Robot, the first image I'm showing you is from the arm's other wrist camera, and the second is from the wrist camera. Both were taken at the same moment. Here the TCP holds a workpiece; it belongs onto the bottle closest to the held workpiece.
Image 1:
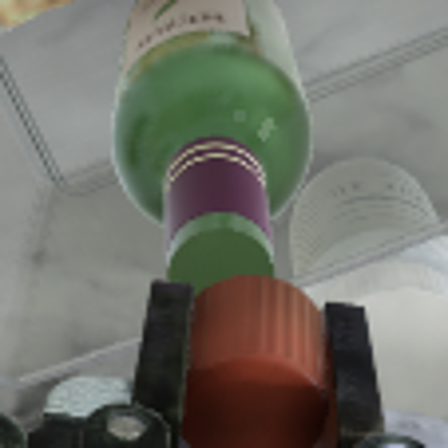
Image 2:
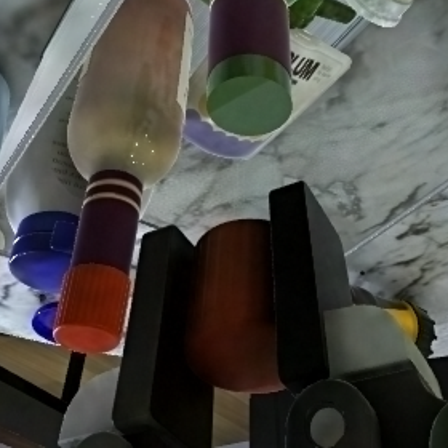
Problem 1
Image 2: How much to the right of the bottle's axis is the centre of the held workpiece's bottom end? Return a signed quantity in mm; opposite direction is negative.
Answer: 0
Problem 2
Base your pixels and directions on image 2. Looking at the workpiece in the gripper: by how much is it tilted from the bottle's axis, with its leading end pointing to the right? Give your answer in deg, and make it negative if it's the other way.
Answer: 1
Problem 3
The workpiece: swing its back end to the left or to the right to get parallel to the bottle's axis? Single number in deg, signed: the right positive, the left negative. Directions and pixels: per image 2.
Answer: 1
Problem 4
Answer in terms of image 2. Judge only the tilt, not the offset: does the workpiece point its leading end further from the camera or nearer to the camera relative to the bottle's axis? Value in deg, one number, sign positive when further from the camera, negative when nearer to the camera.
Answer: 8
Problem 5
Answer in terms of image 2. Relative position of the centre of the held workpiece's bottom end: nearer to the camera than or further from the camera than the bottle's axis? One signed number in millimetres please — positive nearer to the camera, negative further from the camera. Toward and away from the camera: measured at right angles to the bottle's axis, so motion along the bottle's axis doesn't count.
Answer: -8
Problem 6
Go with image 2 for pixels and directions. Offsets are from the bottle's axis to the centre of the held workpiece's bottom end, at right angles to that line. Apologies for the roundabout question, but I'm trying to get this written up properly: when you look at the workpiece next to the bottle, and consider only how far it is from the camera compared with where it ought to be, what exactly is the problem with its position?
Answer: It's too far from the camera
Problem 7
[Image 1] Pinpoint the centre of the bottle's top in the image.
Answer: (221, 276)
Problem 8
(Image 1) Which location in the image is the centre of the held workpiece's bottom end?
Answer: (252, 333)
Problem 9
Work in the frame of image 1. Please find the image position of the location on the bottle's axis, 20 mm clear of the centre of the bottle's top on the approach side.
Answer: (224, 326)
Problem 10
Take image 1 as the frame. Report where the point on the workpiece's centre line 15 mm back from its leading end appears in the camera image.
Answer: (251, 390)
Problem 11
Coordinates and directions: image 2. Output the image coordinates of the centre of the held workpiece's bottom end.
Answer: (251, 257)
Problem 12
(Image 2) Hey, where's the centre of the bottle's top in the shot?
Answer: (249, 107)
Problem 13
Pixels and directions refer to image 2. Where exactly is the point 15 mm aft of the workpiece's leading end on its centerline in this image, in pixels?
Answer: (251, 324)
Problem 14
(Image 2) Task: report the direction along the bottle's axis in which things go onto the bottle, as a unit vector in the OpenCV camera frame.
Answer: [0.01, -0.66, 0.75]
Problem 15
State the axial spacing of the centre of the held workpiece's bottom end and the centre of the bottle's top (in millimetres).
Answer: 35 mm
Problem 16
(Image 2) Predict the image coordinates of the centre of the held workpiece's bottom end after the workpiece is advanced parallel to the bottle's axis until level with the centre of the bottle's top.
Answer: (251, 130)
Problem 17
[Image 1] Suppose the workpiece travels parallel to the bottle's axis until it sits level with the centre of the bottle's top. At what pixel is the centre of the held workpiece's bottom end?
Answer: (242, 244)
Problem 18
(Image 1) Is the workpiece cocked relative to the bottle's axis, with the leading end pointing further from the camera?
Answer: no
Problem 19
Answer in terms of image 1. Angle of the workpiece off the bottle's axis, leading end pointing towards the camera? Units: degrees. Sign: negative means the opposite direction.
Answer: 7
